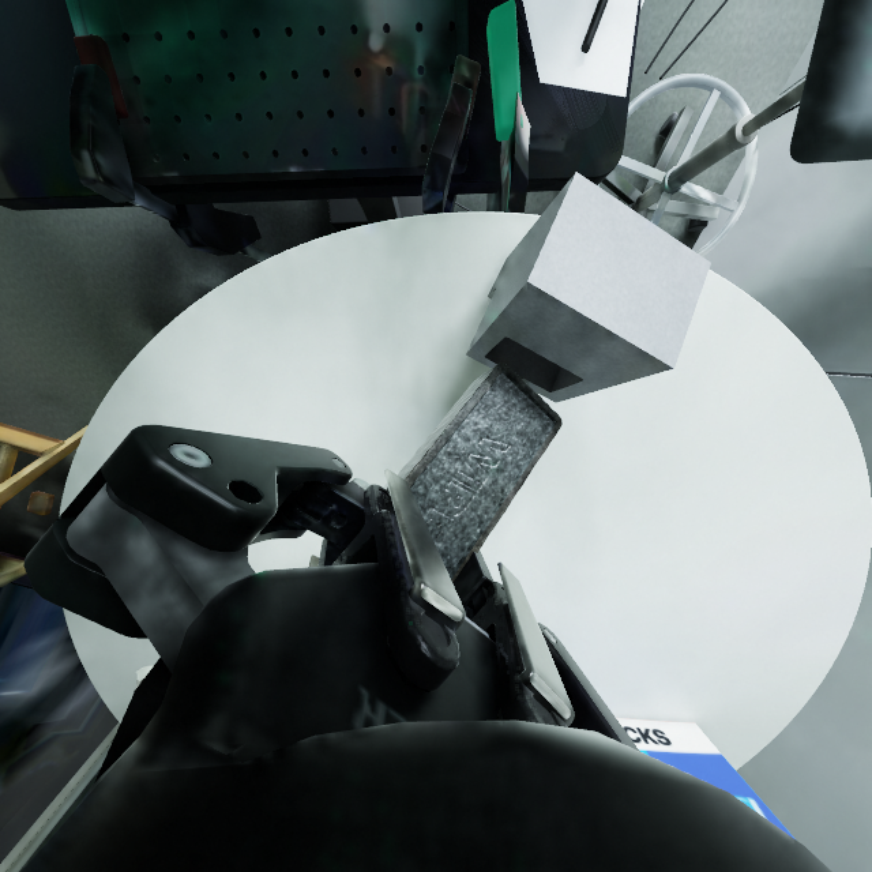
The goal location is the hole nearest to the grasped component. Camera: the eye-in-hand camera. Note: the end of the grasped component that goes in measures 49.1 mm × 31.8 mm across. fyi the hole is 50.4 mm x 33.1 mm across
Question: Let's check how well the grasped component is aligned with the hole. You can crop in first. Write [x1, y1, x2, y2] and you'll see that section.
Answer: [300, 300, 650, 650]
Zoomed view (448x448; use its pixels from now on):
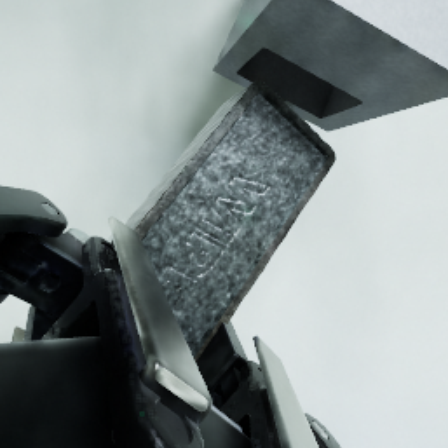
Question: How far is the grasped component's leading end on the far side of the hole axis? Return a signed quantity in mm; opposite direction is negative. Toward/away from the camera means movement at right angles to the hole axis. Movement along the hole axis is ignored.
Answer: 0
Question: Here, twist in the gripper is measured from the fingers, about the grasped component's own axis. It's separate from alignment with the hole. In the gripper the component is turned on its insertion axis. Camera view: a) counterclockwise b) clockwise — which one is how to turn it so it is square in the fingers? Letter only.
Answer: a
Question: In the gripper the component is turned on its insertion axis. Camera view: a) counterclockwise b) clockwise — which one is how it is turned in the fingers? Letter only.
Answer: b
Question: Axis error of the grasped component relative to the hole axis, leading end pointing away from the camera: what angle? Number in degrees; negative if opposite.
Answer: 11
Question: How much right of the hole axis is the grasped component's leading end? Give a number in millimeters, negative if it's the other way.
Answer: 0
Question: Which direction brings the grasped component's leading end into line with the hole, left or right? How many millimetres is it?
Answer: 0 mm
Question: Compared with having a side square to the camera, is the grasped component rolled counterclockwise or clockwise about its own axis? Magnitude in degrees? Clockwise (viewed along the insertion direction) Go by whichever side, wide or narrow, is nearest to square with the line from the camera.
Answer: Clockwise, 18 degrees
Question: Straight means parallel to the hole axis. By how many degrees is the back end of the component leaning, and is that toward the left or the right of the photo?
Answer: 12°, toward the left.
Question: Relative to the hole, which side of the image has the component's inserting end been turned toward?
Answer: Right
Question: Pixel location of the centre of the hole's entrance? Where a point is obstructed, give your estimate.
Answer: [295, 87]
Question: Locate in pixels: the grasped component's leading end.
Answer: [280, 124]
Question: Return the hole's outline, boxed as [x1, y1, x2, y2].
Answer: [235, 46, 365, 119]
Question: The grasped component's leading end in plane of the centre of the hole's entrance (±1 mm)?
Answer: No
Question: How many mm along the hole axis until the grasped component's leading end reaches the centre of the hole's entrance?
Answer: 19 mm
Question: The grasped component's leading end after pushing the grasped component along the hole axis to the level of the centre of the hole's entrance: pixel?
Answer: [296, 87]
